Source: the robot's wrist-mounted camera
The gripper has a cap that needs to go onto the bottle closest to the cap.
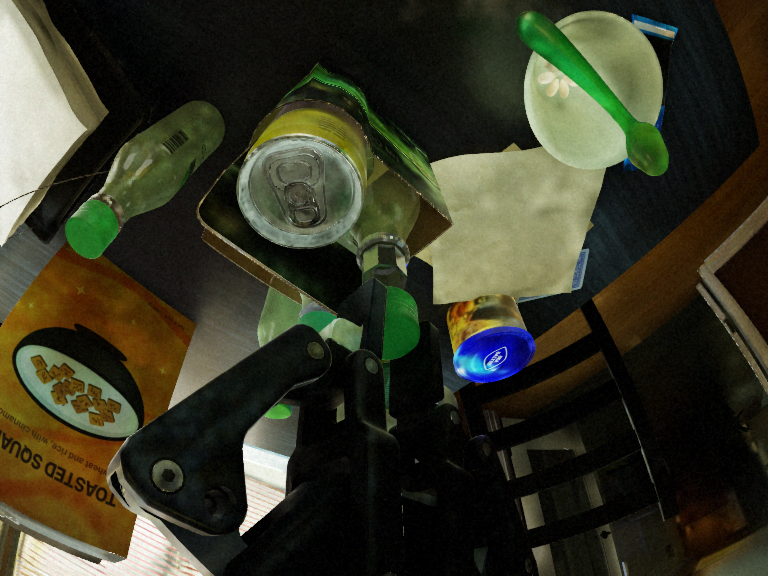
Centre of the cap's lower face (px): (385, 309)
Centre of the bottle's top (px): (384, 281)
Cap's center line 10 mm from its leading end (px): (386, 324)
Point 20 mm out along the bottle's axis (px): (386, 314)
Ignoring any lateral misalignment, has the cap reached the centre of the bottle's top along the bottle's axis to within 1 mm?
No
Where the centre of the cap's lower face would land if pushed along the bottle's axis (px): (384, 287)
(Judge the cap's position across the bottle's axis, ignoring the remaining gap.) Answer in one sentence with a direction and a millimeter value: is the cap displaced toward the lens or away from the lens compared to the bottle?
It is displaced 3.7 mm away from the lens.
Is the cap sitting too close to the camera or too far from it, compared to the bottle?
Too far
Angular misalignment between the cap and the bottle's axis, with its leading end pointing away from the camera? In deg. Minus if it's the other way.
8
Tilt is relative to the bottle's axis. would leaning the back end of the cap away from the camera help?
yes
